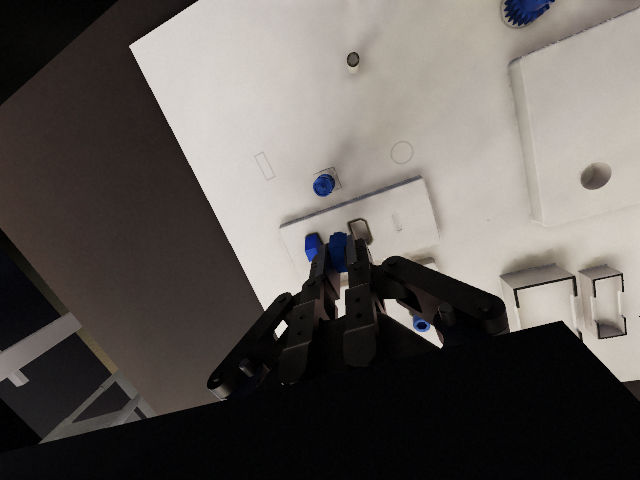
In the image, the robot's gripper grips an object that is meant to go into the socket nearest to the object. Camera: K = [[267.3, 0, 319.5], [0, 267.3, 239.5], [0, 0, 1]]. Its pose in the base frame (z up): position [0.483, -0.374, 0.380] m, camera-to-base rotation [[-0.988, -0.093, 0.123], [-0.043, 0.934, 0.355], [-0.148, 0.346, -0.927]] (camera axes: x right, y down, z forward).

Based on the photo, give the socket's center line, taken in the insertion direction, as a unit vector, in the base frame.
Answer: [0.00, 0.00, -1.00]
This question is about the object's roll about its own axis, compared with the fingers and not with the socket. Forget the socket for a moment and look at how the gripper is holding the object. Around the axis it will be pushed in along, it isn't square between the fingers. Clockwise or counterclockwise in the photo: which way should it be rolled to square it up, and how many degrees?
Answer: counterclockwise, 12.8 degrees
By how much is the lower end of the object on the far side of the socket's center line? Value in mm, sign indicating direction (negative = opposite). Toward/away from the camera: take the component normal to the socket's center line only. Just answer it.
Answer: 5
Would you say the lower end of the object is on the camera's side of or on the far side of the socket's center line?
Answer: far side
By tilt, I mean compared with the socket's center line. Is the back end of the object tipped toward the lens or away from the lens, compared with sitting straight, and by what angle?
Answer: Away from the lens, 6.4°
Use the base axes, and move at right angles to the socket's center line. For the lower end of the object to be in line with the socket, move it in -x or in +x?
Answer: -x
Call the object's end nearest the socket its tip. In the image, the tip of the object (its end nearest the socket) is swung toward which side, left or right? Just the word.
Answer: left
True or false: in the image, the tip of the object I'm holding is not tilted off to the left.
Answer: False
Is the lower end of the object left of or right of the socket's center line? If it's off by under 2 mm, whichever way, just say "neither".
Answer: left
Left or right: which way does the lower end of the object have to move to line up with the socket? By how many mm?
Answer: 14 mm right
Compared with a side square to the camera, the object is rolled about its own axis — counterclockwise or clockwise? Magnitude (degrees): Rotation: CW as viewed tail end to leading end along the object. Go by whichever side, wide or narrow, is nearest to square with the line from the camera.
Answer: 10.5° counterclockwise
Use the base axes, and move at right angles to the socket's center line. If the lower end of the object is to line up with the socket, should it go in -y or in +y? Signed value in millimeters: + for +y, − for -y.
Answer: -4
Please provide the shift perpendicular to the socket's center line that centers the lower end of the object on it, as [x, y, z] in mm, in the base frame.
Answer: [-14.1, -4.3, 0.0]
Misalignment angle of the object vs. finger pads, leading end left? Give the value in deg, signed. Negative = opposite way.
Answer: 0.3
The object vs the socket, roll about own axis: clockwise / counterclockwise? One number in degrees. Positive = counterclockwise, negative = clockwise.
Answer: -9.7
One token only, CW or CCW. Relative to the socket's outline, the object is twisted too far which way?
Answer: CW
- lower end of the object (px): (340, 241)
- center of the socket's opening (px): (360, 232)
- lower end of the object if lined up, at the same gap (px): (360, 237)
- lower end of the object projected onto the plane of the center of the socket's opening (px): (341, 236)
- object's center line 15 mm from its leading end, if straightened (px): (339, 249)
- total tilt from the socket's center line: 8.0°
